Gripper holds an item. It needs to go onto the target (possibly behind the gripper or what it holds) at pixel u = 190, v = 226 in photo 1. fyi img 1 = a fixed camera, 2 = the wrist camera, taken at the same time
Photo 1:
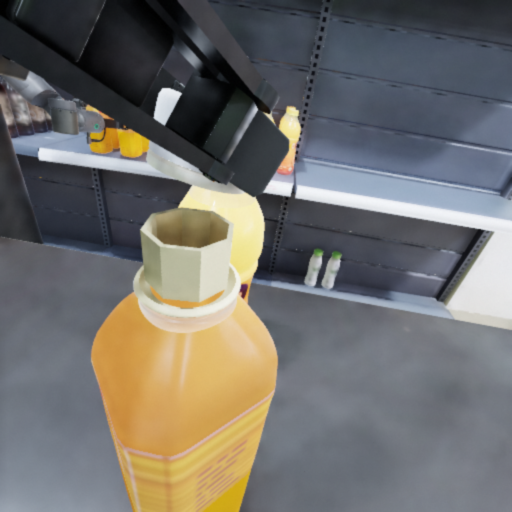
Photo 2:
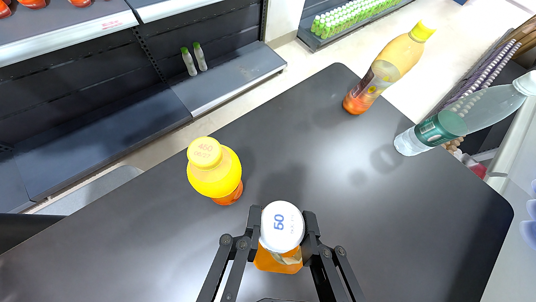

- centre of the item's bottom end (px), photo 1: x=198, y=175
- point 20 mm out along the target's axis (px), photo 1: x=191, y=155
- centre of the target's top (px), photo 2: x=291, y=245
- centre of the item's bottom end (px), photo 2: x=277, y=229
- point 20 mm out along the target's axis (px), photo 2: x=299, y=249
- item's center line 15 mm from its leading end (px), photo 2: x=281, y=224
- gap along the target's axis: 0.94 cm
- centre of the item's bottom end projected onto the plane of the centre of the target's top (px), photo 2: x=275, y=229
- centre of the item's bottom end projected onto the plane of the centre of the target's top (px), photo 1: x=198, y=202
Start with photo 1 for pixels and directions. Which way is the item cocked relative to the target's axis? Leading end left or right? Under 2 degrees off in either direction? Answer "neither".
left
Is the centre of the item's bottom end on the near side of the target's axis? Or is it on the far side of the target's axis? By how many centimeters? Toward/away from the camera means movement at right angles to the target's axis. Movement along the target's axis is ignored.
1.79 cm to the far side
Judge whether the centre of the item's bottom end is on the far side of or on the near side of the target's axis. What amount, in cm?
1.79 cm to the far side
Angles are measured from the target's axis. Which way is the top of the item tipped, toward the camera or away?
away
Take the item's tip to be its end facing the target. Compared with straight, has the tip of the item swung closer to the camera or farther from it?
closer
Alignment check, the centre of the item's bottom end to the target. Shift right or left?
left
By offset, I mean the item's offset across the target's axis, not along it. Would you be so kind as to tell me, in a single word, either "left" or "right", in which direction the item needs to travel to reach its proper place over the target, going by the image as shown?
left
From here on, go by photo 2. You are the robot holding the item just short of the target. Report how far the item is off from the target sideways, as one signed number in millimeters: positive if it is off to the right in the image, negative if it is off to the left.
-13.4 mm
